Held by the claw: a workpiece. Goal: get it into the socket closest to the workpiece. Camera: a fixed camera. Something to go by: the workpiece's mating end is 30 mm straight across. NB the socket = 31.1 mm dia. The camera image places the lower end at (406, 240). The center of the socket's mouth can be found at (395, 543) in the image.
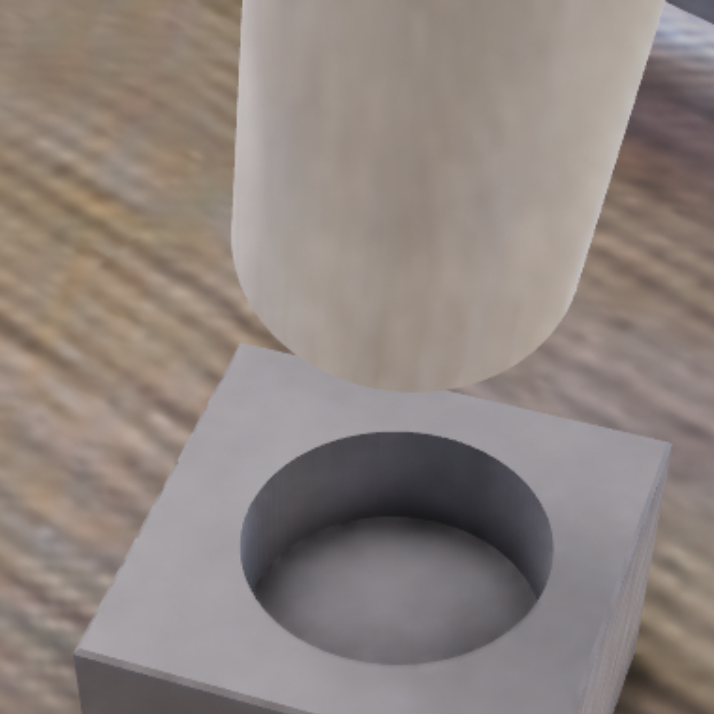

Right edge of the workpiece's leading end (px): (582, 251)
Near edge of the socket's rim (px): (391, 665)
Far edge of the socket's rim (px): (400, 431)
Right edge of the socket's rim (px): (553, 547)
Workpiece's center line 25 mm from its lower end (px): (442, 45)
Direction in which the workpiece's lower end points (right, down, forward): [-0.01, 0.37, 0.93]
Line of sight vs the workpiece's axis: 35 degrees
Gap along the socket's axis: 38 mm
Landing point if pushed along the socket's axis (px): (395, 540)
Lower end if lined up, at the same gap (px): (407, 243)

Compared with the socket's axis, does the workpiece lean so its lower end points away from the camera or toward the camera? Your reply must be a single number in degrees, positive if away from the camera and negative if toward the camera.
15

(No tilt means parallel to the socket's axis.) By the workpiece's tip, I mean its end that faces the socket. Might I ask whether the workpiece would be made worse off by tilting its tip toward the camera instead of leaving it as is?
No

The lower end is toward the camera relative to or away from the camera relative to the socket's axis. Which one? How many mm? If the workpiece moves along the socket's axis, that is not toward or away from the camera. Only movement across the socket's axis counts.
0 mm

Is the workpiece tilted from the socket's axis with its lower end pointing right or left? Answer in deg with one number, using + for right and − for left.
-5
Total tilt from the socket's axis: 15 degrees
